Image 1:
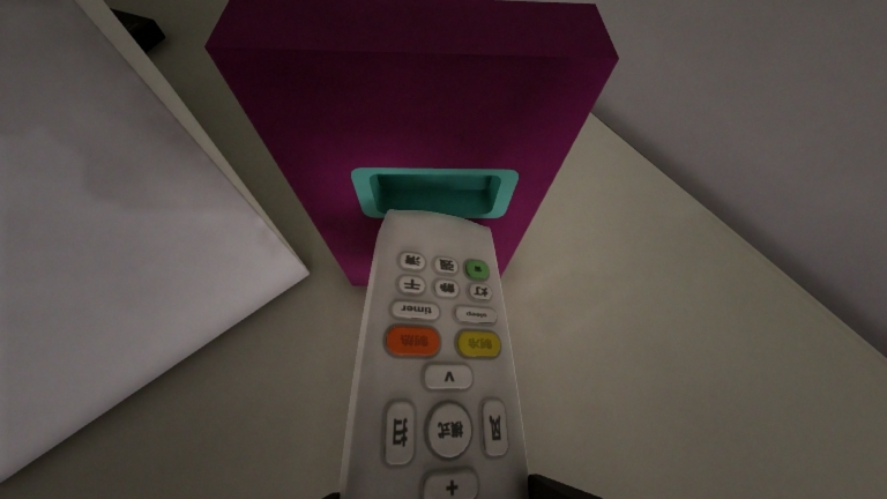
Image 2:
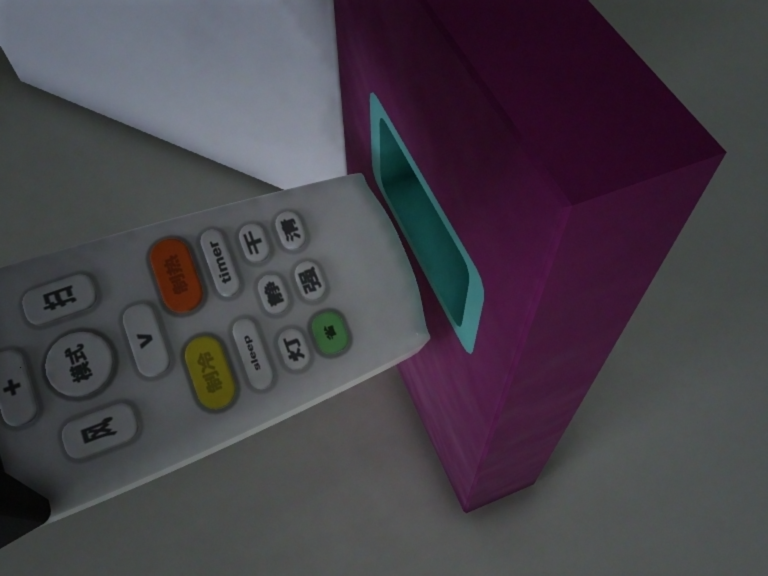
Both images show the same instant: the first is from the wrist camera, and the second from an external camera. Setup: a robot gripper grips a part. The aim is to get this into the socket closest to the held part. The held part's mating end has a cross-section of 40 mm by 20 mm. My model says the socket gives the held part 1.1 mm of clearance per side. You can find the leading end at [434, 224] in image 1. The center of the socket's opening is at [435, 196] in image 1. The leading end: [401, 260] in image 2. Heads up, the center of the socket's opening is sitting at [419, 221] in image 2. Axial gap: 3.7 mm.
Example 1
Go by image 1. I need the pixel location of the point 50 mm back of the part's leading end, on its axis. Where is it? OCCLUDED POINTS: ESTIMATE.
[435, 368]
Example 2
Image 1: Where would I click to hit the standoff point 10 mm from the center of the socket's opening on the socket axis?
[435, 221]
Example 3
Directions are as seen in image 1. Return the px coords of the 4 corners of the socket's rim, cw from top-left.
[367, 173], [503, 175], [490, 214], [377, 213]
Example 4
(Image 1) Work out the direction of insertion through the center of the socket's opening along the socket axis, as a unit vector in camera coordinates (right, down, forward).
[-0.02, -0.89, 0.45]
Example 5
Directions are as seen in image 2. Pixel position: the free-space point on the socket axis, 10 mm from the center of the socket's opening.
[373, 236]
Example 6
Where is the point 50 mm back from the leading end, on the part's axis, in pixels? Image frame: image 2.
[173, 343]
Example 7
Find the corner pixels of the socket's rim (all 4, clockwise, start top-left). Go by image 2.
[379, 111], [471, 271], [460, 332], [380, 183]
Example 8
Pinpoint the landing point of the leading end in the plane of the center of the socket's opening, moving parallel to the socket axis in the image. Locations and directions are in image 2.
[417, 255]
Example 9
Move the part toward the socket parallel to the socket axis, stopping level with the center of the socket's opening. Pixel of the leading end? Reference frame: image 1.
[434, 215]
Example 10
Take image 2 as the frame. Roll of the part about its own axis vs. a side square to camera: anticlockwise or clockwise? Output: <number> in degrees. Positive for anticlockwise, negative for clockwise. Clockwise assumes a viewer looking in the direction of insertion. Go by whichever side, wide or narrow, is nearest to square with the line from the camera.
13
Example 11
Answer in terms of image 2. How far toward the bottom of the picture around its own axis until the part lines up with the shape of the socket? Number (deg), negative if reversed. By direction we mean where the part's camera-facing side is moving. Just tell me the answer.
-19
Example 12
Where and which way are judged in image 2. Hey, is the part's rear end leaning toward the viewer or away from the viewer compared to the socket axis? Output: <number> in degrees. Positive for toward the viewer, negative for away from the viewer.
-1
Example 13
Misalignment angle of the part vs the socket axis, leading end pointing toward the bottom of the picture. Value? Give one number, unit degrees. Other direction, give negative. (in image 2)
-1
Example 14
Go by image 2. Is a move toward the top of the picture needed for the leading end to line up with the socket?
Yes
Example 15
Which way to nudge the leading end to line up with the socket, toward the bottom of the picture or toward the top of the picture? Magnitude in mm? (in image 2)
Up, 7 mm
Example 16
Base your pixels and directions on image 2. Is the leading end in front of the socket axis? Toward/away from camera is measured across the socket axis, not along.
No
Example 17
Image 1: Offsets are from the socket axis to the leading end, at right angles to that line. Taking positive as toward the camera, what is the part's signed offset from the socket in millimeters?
-12 mm
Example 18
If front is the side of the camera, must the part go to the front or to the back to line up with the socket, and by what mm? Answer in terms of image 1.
To the front, 12 mm.
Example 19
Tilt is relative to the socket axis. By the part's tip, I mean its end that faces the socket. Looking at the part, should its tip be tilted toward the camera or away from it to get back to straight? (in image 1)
away
